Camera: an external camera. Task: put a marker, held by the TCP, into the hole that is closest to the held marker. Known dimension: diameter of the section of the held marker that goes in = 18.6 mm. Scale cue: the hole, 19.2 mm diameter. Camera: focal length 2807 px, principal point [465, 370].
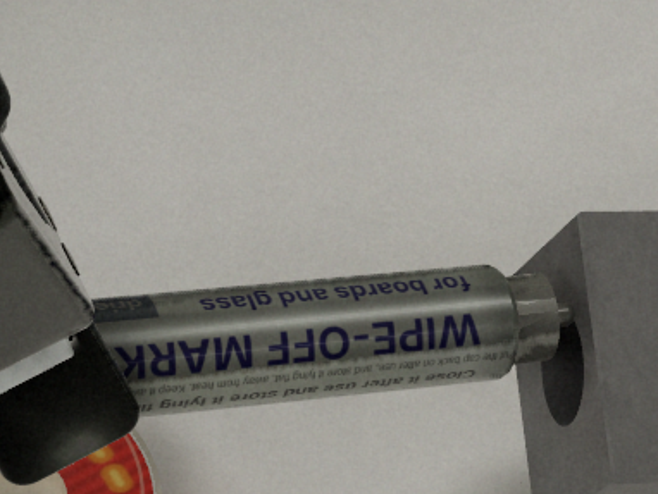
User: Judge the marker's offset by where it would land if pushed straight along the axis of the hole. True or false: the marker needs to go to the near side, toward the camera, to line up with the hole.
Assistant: False
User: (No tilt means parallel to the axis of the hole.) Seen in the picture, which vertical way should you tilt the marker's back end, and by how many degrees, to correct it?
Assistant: Up, 4°
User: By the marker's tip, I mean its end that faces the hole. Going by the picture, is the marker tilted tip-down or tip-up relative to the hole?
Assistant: tip-up
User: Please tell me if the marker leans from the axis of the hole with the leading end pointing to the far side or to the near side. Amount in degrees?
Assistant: 4° to the far side
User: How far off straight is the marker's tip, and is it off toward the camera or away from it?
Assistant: 4°, away from the camera
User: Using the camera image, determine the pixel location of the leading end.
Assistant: [573, 313]
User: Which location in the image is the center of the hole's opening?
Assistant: [562, 367]
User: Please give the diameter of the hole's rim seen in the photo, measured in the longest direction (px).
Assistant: 117
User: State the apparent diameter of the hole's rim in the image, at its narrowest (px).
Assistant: 42
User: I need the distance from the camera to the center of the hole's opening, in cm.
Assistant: 46.0 cm
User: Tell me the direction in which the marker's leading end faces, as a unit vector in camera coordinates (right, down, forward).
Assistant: [0.91, -0.10, 0.40]
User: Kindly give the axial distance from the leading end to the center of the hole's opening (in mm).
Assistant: 1
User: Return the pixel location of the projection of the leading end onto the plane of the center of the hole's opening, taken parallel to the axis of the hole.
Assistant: [582, 312]
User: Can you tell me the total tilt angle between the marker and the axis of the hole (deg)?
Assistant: 6
